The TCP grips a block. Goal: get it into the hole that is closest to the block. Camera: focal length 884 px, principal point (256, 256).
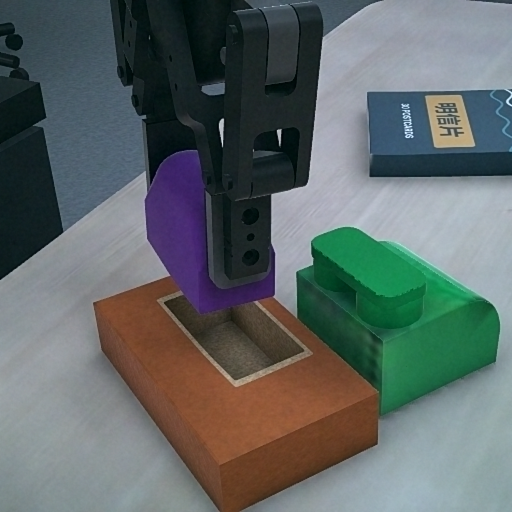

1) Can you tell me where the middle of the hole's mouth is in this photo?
(230, 325)

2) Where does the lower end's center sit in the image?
(206, 267)

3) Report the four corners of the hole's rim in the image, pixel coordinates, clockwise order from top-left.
(161, 302), (227, 278), (306, 351), (233, 381)

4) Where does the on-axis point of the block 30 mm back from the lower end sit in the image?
(205, 200)

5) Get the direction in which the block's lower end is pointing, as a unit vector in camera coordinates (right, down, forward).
[-0.01, 0.86, 0.51]

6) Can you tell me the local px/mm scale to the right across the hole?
2.4

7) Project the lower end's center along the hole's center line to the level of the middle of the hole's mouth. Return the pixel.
(213, 331)

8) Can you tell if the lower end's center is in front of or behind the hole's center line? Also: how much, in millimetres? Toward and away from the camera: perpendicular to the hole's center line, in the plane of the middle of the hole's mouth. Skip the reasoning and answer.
in front, 3.1 mm

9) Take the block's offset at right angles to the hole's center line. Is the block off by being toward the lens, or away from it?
Toward the lens, 3.1 mm.

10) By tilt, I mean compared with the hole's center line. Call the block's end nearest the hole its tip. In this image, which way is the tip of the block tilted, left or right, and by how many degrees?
Left, 4 degrees

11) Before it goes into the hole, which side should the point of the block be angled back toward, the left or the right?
It should be angled back toward the right.

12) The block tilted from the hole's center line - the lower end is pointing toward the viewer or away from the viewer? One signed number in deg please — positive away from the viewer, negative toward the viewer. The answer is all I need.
-1

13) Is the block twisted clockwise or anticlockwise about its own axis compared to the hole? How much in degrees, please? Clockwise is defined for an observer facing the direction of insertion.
clockwise, 6°
